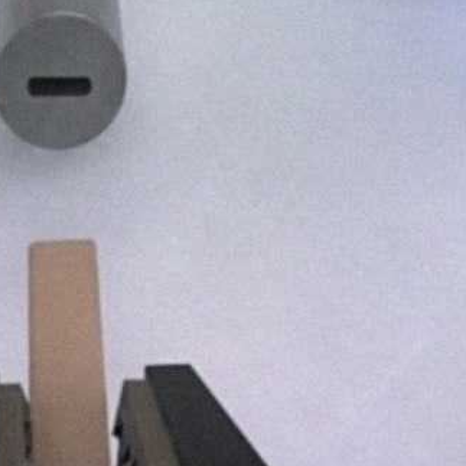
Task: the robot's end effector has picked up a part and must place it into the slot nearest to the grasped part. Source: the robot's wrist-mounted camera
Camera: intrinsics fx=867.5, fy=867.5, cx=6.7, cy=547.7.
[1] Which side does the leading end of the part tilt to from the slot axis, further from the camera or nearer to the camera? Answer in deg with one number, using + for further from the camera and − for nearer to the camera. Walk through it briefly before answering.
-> Leading end at [61, 244]
30 mm back along its center line: [68, 426]
If it were straight, that would be at [66, 416]
The difference has a component of 10.1 px further from the camera
At about 6.61 px/mm, that's 10.1 / 6.61 = 1.5 mm
Its back end leans asin(1.5 / 30) = 3° that way, so its leading end points nearer to the camera
=> -3

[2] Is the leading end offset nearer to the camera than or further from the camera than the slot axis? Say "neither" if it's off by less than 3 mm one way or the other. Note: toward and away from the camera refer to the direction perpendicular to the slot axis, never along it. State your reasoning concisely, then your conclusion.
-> Leading end at [61, 244], slot at [59, 86]
Gap along the axis ≈ 29.5 mm
Pushed straight in, it lands at [58, 120]
Its miss has a component of 34.1 px further from the camera
Scale that way ≈ 6.96 px/mm
Offset = 34.1 / 6.96 = 4.9 mm
=> further

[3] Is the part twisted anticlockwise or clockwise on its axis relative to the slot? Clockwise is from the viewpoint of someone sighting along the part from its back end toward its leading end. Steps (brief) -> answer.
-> Across its leading end, its midline runs from [28, 245] to [95, 242]
Matched to the slot, that would run from [28, 244] to [95, 243]
So it's rolled about 2° anticlockwise
=> anticlockwise

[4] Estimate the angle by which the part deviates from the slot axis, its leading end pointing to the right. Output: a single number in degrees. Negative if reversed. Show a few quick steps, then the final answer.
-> Leading end at [61, 244]
30 mm back along its center line: [68, 426]
If it were straight, that would be at [66, 416]
The difference has a component of 2.0 px to the right
At about 9.44 px/mm, that's 2.0 / 9.44 = 0.2 mm
Its back end leans asin(0.2 / 30) = 0° that way
=> 0
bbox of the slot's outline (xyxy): [26, 76, 92, 96]
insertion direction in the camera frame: [0.02, -0.81, 0.58]
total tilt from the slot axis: 3°
